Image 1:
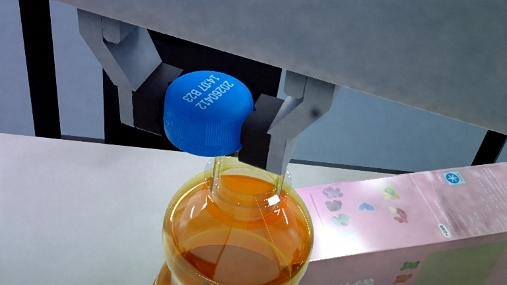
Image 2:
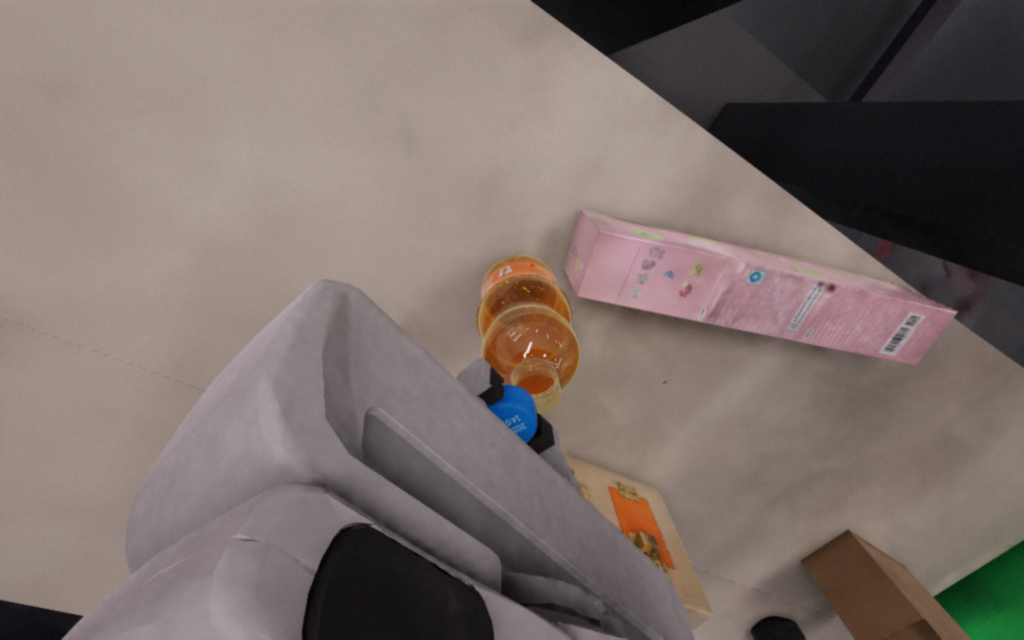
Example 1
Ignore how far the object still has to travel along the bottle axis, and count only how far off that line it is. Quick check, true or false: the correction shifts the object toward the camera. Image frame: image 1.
False

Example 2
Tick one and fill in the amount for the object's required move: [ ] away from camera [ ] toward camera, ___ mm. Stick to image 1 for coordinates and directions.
Away from camera, 5 mm

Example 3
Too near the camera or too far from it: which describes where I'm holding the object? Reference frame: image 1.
Too near the camera.

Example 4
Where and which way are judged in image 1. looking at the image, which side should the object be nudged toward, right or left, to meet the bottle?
right

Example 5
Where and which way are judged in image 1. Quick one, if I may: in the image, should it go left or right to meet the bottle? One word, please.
right
